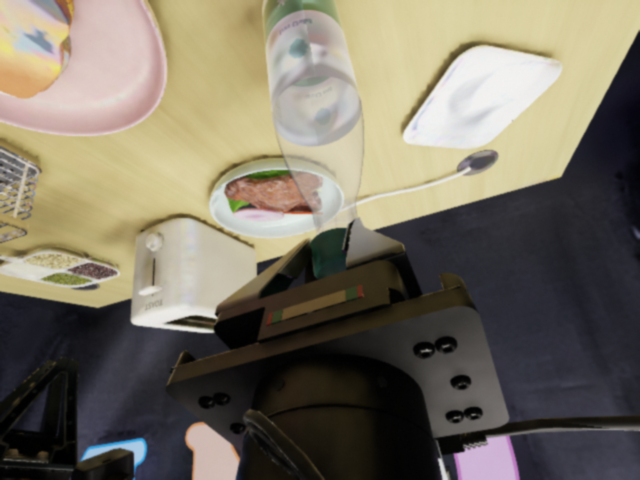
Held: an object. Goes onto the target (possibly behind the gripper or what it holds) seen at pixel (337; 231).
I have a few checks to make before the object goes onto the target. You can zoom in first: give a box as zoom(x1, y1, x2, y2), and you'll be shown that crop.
zoom(280, 190, 380, 290)
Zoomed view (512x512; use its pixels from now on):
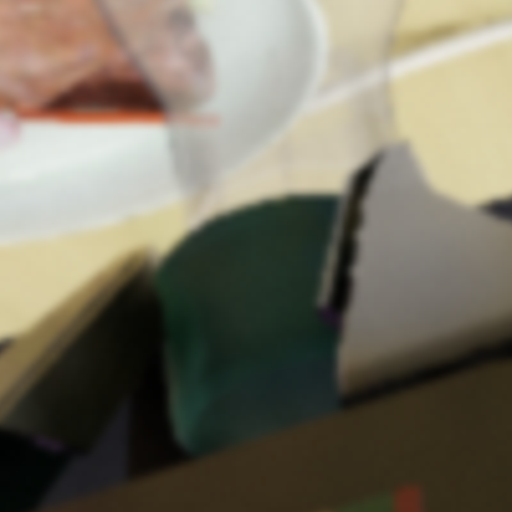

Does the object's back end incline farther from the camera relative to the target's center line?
no

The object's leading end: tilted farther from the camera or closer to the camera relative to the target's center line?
farther

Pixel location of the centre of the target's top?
x=296, y=211

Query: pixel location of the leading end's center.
x=293, y=281

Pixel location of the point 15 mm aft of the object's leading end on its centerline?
x=312, y=396

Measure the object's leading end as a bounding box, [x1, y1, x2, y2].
[151, 193, 435, 357]

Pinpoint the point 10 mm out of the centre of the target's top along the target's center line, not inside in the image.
x=310, y=291

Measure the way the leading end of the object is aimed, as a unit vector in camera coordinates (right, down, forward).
[-0.10, -0.81, 0.58]

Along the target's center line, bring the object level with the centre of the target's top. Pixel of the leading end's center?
x=282, y=214
